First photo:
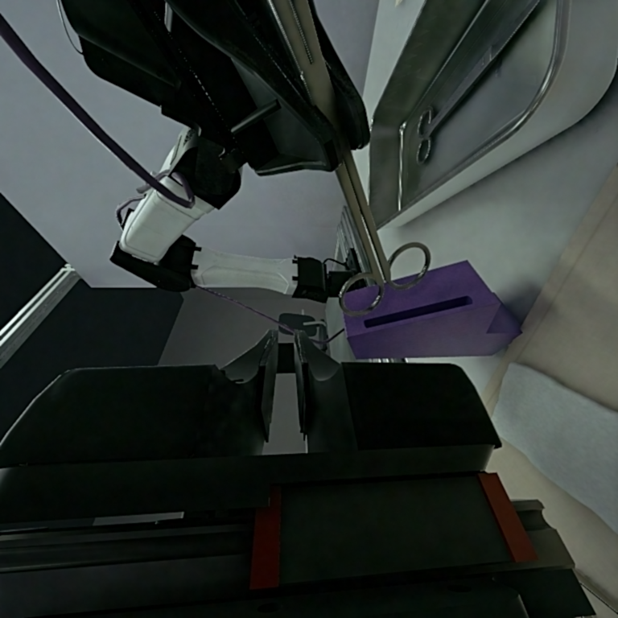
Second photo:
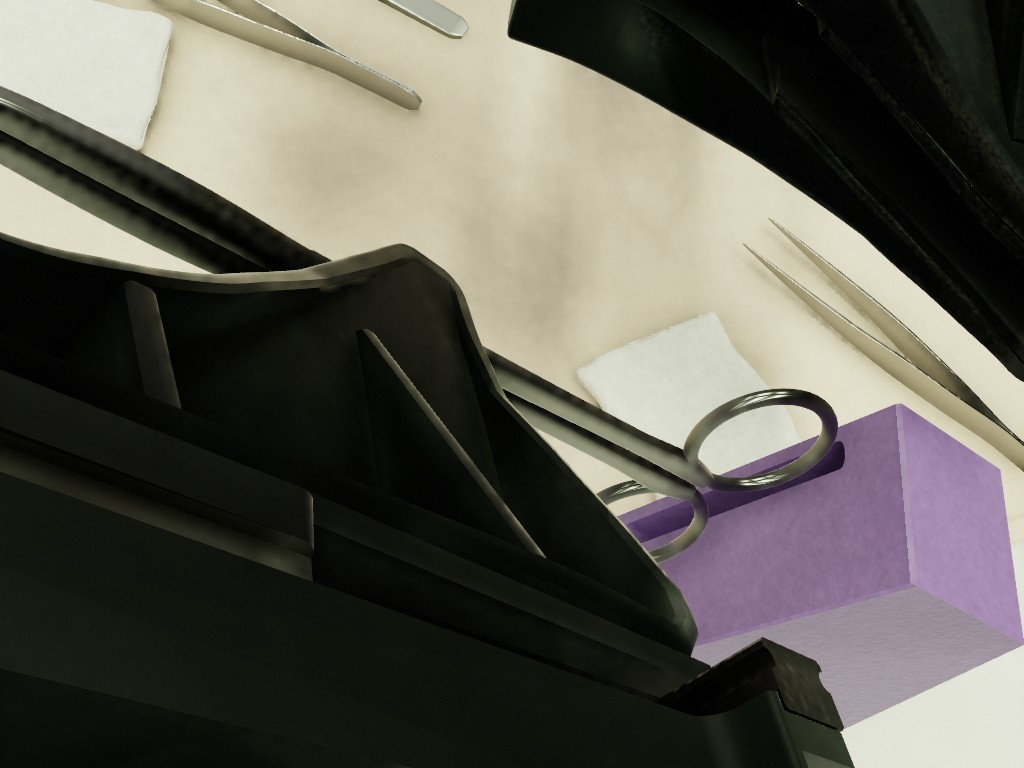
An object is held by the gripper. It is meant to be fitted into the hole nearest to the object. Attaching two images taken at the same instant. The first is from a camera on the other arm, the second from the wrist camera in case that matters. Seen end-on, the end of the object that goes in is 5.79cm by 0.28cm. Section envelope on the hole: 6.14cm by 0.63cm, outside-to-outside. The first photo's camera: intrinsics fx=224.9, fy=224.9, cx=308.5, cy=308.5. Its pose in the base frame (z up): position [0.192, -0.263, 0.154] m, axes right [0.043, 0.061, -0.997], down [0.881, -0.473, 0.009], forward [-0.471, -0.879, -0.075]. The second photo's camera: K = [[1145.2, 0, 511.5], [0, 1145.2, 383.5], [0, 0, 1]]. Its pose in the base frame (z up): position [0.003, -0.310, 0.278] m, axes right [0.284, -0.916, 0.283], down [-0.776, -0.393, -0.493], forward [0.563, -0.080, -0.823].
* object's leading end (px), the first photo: (390, 298)
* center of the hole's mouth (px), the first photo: (415, 312)
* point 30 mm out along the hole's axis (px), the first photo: (415, 278)
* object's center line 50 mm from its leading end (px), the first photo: (366, 229)
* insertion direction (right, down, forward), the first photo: [0.34, 0.58, 0.74]
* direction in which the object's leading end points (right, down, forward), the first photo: [0.46, 0.62, 0.64]
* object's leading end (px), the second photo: (741, 509)
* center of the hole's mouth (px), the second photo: (723, 499)
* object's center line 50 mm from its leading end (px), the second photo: (574, 422)
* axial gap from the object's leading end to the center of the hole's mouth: 0.008 m
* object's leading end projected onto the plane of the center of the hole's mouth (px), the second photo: (767, 522)
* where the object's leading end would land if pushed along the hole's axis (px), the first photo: (391, 305)
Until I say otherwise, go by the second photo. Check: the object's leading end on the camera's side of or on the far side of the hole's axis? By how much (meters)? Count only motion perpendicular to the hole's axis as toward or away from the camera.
camera's side, 0.015 m
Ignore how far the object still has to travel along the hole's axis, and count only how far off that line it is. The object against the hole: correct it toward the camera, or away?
away
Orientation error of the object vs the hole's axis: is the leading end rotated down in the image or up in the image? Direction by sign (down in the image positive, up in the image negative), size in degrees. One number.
-0.3
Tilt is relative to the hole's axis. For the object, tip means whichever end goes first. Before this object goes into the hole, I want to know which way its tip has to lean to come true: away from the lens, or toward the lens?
Toward the lens
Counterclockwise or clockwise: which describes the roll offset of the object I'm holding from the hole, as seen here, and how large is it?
Counterclockwise, 17.5°.
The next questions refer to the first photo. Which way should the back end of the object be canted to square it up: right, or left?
It should be canted right.
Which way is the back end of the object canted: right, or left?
It's canted left.
